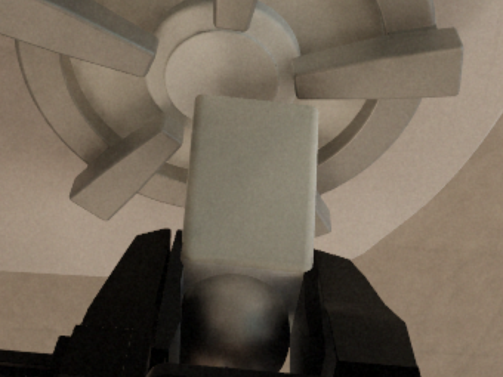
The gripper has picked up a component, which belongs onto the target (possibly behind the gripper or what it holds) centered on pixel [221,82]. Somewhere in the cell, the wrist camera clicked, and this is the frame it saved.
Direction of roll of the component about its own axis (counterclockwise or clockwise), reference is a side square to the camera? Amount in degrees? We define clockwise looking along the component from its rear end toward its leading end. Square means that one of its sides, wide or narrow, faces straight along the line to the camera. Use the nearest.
clockwise, 4°
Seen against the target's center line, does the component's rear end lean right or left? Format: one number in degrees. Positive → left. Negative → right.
1
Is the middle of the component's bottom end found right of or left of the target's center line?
right
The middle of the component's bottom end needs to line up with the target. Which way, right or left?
left
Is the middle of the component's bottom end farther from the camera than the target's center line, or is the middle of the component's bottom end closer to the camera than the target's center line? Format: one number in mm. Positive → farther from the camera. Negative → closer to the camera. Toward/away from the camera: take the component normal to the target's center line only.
7.0
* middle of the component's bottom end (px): (250, 146)
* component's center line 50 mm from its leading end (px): (241, 281)
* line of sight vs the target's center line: 35°
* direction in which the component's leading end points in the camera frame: [0.07, -0.72, 0.69]
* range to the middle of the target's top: 20.0 cm
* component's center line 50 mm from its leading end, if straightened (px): (246, 281)
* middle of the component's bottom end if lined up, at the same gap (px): (217, 125)
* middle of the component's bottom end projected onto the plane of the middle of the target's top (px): (251, 103)
